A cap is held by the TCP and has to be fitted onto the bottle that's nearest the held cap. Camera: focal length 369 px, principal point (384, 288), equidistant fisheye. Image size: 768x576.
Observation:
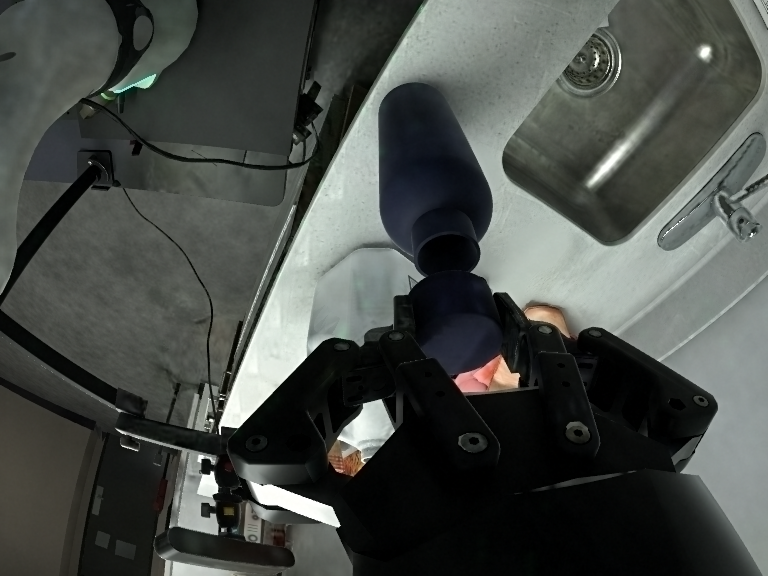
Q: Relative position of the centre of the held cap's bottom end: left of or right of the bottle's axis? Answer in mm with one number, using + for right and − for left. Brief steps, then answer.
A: Leading end at (448, 303), bottle at (447, 257)
Gap along the axis ≈ 31.3 mm
Pushed straight on, it lands at (440, 259)
Its miss has a component of 6.6 px left
Scale that way ≈ 1.85 px/mm
Offset = 6.6 / 1.85 = 3.6 mm
So: -3.6
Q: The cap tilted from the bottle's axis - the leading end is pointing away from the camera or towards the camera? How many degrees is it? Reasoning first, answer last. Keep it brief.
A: Leading end at (448, 303)
20 mm back along its center line: (454, 334)
If it were straight, that would be at (454, 337)
The difference has a component of 2.6 px towards the camera
At about 1.27 px/mm, that's 2.6 / 1.27 = 2.0 mm
Its rear end leans asin(2.0 / 20) = 6° that way, so its leading end points away from the camera
So: 6° away
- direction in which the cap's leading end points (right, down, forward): [-0.01, -0.66, 0.75]
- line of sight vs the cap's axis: 45°
